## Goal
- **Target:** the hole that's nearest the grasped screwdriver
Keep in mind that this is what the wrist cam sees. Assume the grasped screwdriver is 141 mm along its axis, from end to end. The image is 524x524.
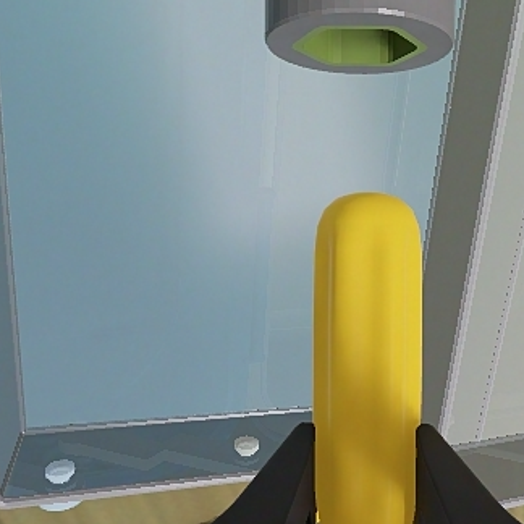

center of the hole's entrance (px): (359, 47)
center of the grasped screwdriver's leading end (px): (368, 194)
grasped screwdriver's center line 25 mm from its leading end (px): (367, 340)
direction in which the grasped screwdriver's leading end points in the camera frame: [0.01, -1.00, 0.01]
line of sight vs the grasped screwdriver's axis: 81°
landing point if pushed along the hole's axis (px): (370, 46)
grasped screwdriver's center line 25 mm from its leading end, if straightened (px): (366, 339)
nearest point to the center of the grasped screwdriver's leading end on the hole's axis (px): (357, 194)
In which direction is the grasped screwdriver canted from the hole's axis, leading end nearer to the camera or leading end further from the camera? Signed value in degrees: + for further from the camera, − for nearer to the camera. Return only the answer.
3
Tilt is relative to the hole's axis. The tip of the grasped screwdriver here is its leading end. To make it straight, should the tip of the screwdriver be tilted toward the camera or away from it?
The tip should be tilted 3° toward the camera.
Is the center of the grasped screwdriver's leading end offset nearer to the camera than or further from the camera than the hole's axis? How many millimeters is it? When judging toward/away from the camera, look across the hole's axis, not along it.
0.7 mm nearer
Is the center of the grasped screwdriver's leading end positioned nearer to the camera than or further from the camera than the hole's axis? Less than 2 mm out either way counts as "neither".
neither
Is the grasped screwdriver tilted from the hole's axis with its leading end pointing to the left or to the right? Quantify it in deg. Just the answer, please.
0°
